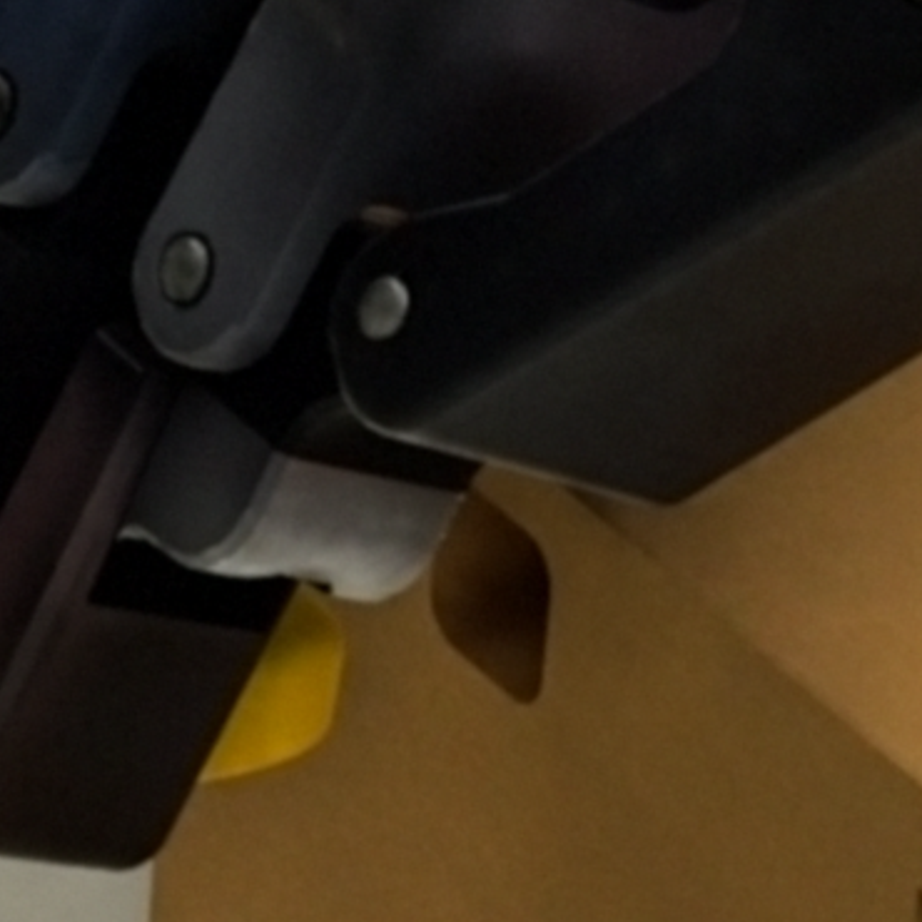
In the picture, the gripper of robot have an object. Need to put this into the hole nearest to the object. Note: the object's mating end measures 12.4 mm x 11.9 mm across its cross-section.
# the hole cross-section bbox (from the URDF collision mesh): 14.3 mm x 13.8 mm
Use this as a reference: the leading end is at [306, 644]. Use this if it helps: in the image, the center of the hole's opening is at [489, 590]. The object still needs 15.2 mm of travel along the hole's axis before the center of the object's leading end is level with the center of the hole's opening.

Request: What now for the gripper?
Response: Roll the object 6° anticlockwise, as seen from its tail end. Then push it straight in.
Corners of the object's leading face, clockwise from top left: [275, 537], [361, 625], [338, 751], [253, 663]
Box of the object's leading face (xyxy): [253, 537, 361, 751]
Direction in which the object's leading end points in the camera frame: [0.77, -0.25, 0.59]
